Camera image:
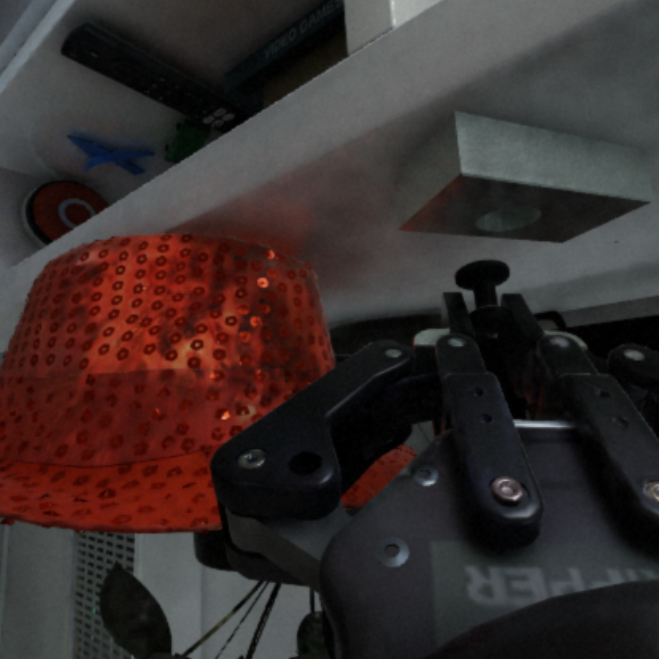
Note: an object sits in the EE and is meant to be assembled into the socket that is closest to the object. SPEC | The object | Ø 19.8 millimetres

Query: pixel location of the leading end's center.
[481, 271]

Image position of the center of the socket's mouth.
[508, 219]

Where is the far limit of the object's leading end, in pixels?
[483, 282]

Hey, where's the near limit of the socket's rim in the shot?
[507, 207]

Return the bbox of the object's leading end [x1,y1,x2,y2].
[454, 258, 508, 283]

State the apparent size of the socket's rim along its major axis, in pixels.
66

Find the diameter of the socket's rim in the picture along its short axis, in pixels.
22

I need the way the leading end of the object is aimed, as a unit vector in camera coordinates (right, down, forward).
[-0.08, -0.92, 0.39]

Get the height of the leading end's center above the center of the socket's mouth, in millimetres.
17.6

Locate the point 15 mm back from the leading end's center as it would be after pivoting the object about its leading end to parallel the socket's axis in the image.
[486, 312]

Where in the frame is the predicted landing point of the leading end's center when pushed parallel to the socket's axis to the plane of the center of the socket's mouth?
[475, 226]

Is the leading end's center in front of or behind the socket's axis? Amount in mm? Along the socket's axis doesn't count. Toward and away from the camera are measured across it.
1.3 mm behind

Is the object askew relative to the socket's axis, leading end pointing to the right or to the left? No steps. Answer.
left

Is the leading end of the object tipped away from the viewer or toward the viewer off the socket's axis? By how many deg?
12° away

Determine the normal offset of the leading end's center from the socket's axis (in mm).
11.9
